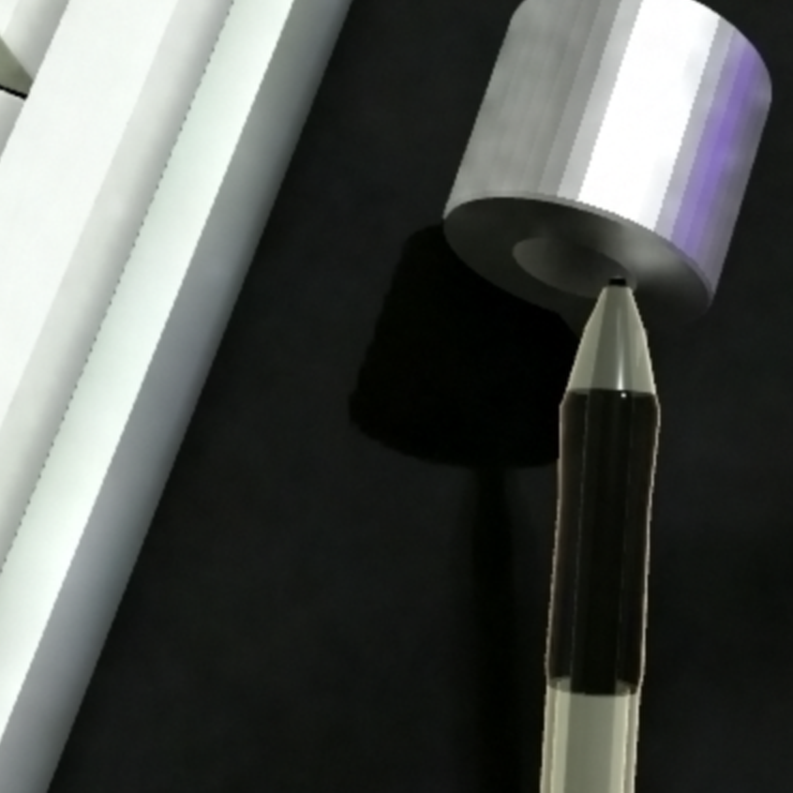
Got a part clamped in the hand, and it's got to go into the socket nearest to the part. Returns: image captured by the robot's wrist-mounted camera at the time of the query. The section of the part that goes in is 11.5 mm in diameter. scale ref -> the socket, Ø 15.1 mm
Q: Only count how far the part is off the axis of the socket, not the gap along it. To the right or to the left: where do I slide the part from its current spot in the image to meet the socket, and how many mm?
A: To the left, 5.0 mm

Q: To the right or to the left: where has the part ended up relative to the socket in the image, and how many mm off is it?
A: To the right, 5.0 mm

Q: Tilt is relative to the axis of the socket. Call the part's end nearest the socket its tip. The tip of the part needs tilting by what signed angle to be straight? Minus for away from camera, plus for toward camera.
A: -10°

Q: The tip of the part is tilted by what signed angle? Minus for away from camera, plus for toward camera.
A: +10°

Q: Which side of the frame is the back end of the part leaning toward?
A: Right

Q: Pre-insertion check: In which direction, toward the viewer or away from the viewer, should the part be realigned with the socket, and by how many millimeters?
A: Away from the viewer, 3.1 mm
